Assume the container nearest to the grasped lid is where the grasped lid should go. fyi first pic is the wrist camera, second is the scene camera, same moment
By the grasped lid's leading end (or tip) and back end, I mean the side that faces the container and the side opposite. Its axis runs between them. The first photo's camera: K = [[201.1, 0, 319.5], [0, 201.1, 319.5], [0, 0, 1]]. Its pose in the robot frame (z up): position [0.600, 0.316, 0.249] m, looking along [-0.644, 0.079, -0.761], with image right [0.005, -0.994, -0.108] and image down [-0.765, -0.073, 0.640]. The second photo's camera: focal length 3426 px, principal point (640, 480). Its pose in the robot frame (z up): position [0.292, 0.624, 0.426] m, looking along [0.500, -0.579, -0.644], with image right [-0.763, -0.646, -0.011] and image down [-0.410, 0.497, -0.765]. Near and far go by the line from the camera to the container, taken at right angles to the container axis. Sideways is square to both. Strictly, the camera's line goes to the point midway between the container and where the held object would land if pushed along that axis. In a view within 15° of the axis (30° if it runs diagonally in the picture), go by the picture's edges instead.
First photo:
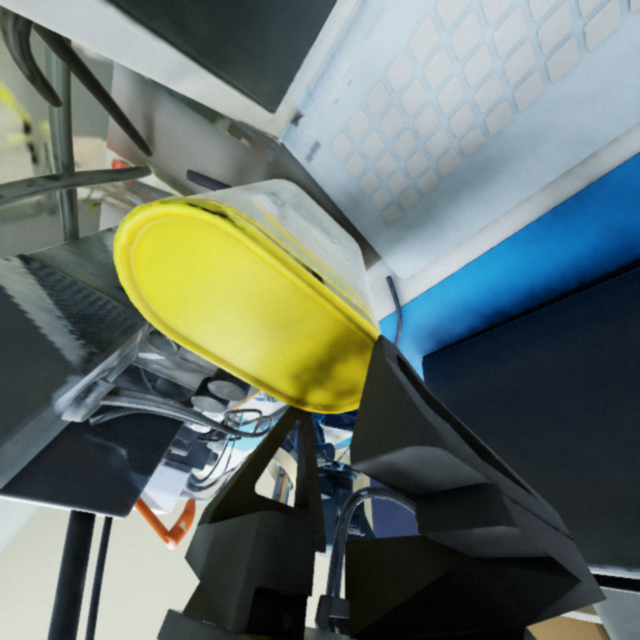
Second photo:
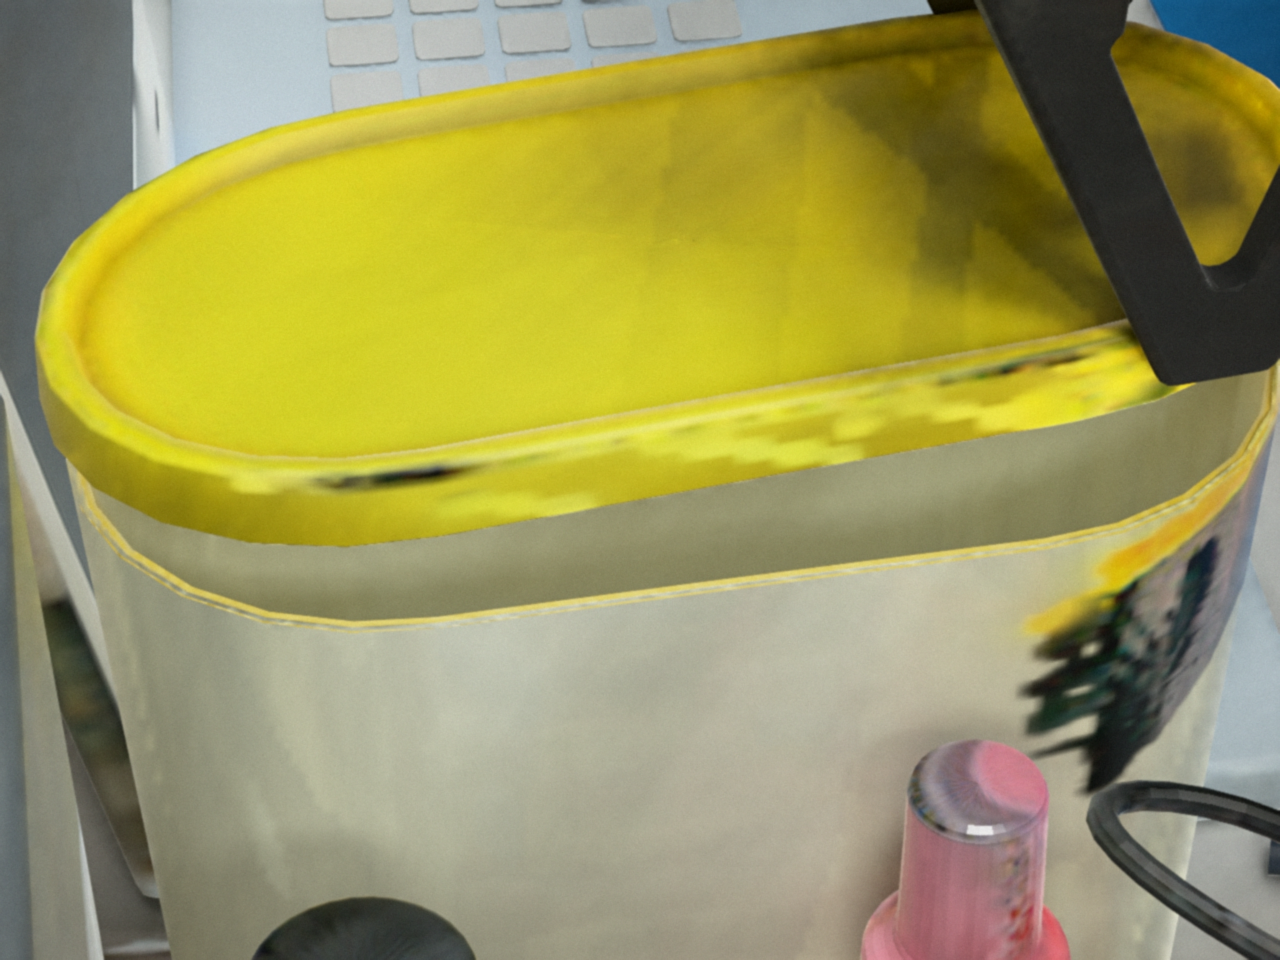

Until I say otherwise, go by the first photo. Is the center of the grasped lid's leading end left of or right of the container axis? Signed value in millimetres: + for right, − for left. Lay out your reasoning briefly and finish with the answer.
Leading end at (271, 328), container at (278, 312)
Gap along the axis ≈ 15.2 mm
Pushed straight on, it lands at (278, 313)
Its miss has a component of 0.7 px right
Scale that way ≈ 1.53 px/mm
Offset = 0.7 / 1.53 = 0.5 mm
=> 0.5
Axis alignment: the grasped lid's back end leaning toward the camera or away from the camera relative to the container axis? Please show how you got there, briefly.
If it were straight, the grasped lid would be seen about 47° from end-on
It's seen about 41° from end-on
Its back end leans 47 - 41 = 6° toward the camera, so its leading end points away from the camera
=> Toward
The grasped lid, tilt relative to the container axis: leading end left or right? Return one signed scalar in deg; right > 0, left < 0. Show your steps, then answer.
Leading end at (271, 328)
10 mm back along its center line: (266, 339)
If it were straight, that would be at (266, 340)
The difference has a component of 0.6 px left
At about 1.79 px/mm, that's 0.6 / 1.79 = 0.3 mm
Its back end leans asin(0.3 / 10) = 2° that way, so its leading end points right
=> 2
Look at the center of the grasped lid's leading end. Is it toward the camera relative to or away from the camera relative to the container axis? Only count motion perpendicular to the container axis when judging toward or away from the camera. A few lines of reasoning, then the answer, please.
The first photo: leading end at (271, 328), container at (278, 312)
The second photo: leading end at (686, 292), container at (679, 381)
Let g be the gap along the axis, d the offset away from the first photo's camera, and s the offset to the right in the first photo
s ≈ 0.4 mm
In the first photo it looks 11.0 mm out along the axis: 0.67 g + 0.75 d = 11.0
In the second photo it looks 11.4 mm out along the axis: 0.78 g - 0.56 d + 0.26 s = 11.4
Solving: g = 15.2 mm, d = 1.1 mm
=> Away
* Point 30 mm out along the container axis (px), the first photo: (263, 345)
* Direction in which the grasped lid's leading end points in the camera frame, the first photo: [0.10, -0.56, 0.82]
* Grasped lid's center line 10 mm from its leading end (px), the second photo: (680, 226)
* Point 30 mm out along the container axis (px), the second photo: (679, 193)
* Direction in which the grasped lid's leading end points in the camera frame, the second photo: [0.08, 0.81, 0.59]
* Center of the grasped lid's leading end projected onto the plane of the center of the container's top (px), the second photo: (686, 385)
